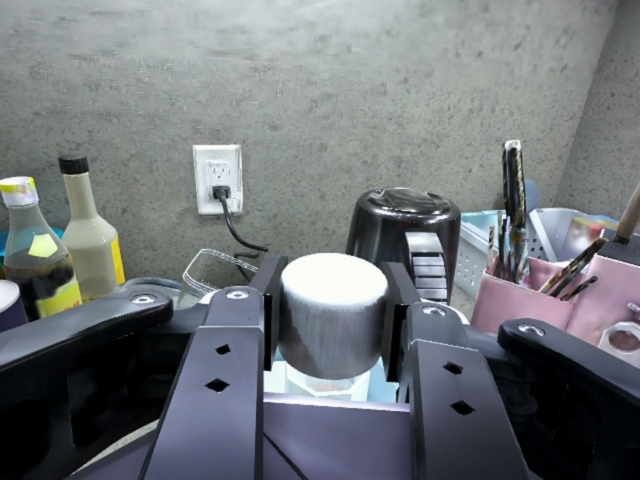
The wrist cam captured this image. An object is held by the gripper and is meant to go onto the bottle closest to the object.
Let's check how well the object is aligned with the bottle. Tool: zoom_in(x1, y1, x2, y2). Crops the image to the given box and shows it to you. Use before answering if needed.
zoom_in(270, 210, 480, 420)
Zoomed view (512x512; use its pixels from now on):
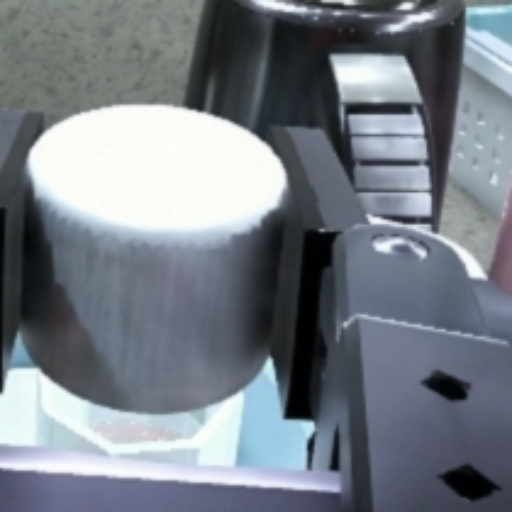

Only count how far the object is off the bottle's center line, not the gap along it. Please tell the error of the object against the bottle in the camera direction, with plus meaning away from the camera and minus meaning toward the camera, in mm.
+2.6 mm

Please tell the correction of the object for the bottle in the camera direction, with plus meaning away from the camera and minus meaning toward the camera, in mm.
-2.6 mm
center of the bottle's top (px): (138, 374)
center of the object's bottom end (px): (144, 323)
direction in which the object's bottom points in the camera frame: [-0.06, 0.91, 0.42]
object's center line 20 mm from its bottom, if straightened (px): (155, 188)
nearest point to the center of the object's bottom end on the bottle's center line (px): (141, 336)
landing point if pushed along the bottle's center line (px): (141, 360)
